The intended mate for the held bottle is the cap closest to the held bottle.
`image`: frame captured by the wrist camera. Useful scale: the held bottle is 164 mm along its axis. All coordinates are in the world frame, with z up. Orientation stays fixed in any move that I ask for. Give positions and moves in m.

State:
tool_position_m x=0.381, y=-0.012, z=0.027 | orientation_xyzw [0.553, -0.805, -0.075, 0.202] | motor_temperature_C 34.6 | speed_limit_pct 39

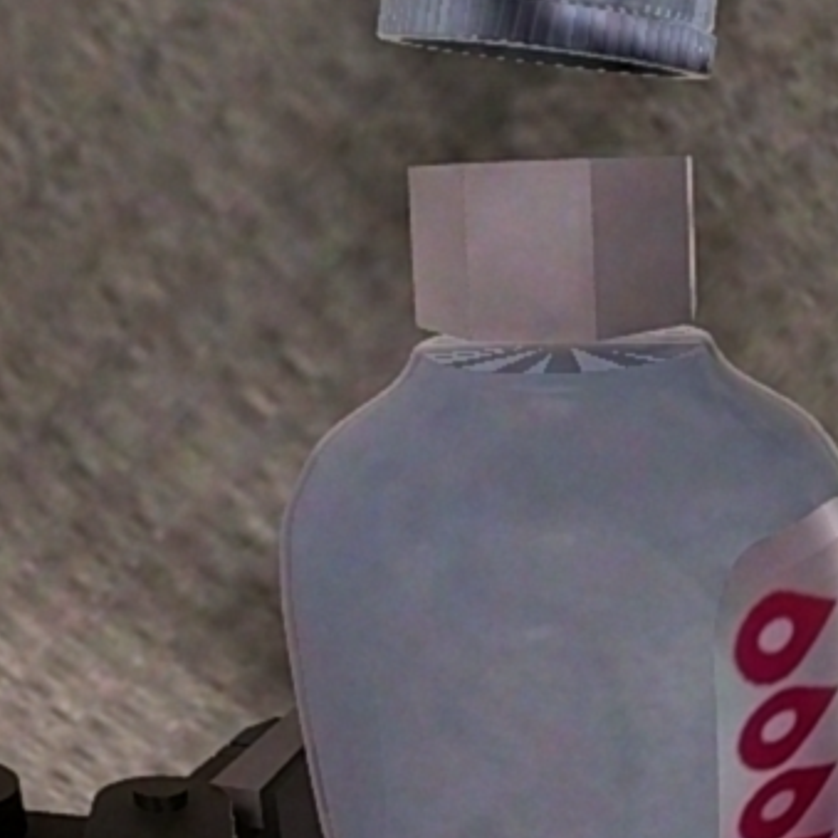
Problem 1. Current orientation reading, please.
[0.553, -0.805, -0.075, 0.202]
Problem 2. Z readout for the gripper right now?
0.027
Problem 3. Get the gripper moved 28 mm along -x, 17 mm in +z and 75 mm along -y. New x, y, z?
x=0.353, y=-0.087, z=0.044
